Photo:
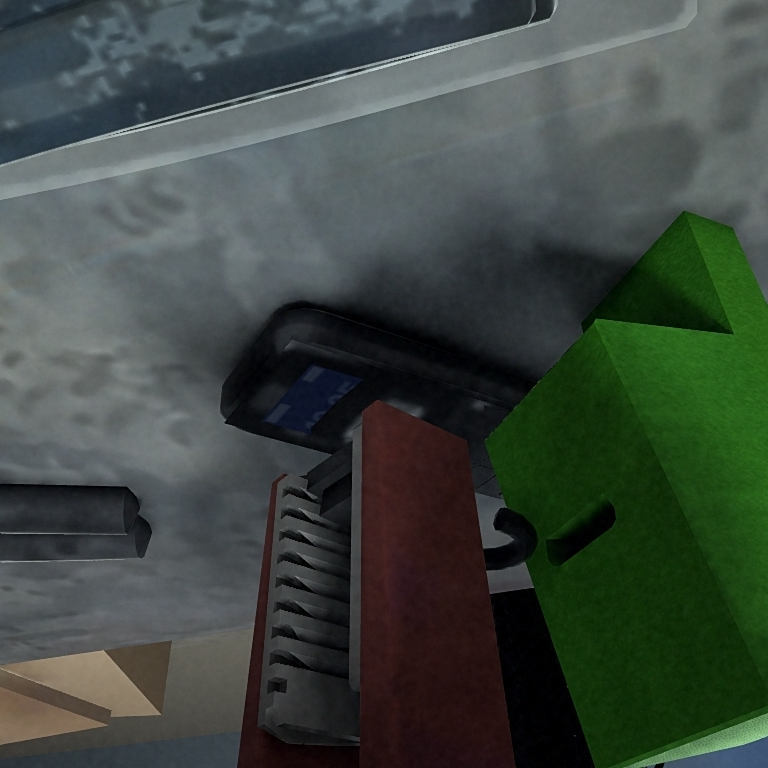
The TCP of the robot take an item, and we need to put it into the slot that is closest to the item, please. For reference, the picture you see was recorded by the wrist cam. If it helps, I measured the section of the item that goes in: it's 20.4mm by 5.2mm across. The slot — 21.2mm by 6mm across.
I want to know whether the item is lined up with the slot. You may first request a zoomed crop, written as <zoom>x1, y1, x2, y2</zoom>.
<zoom>230, 358, 640, 768</zoom>
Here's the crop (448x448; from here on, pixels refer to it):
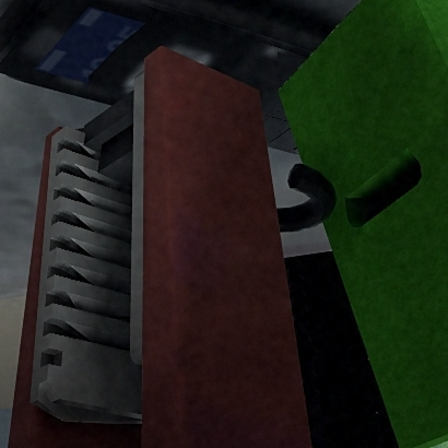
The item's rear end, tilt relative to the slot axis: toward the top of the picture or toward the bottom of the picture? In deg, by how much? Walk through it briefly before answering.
Leading end at (318, 219)
30 mm back along its center line: (182, 152)
If it were straight, that would be at (162, 228)
The difference has a component of 74.6 px toward the top of the picture
At about 6.5 px/mm, that's 74.6 / 6.5 = 11.5 mm
Its rear end leans asin(11.5 / 30) = 23° that way, so its leading end points toward the bottom of the picture
Answer: 23 deg up
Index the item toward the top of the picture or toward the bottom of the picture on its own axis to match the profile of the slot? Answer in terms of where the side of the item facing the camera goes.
Up
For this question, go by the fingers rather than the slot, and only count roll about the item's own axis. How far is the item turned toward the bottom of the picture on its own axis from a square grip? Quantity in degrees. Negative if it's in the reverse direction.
2
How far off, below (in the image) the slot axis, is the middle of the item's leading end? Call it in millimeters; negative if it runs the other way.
4.3
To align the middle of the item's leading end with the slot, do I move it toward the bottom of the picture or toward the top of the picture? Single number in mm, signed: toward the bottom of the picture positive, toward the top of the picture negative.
-4.3
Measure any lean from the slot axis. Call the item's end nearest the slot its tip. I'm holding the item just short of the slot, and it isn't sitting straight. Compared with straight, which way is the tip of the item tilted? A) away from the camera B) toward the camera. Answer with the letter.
A
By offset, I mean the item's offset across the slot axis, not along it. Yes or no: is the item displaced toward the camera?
No
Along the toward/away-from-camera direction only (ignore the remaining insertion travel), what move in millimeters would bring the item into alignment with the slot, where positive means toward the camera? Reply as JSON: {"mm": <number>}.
{"mm": 8.5}
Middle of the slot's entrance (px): (380, 190)
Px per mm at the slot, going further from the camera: 4.0
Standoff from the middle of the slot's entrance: 7.0 mm
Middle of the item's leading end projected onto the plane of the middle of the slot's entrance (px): (351, 217)
